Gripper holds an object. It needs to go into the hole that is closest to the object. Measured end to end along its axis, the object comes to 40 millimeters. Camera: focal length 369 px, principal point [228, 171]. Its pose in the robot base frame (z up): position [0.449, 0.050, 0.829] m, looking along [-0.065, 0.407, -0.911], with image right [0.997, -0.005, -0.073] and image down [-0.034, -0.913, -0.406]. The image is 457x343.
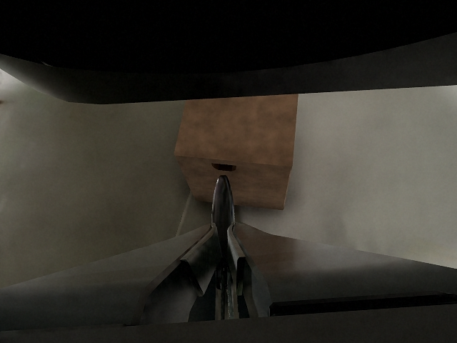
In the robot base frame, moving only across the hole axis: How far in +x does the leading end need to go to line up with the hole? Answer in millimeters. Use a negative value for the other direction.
0.2
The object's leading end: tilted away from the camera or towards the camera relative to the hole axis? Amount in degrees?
Away, 14.7°
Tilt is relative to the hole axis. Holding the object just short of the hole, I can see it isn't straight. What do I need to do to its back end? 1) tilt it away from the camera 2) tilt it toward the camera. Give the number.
1
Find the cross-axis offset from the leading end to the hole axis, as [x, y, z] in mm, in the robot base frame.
[0.2, 0.0, 3.2]
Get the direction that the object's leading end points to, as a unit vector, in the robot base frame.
[-0.02, 0.97, -0.23]
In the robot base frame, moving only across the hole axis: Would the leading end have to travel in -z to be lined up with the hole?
No
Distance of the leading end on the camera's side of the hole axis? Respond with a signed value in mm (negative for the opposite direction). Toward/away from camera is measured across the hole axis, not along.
-3.2
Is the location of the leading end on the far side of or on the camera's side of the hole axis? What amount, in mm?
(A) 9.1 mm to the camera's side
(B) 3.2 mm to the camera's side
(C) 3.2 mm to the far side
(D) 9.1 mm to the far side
C
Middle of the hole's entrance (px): [224, 167]
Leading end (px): [223, 178]
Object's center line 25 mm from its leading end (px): [223, 243]
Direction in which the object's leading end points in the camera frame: [-0.01, -0.79, 0.61]
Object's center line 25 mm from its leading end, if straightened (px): [212, 249]
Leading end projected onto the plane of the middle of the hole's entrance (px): [224, 171]
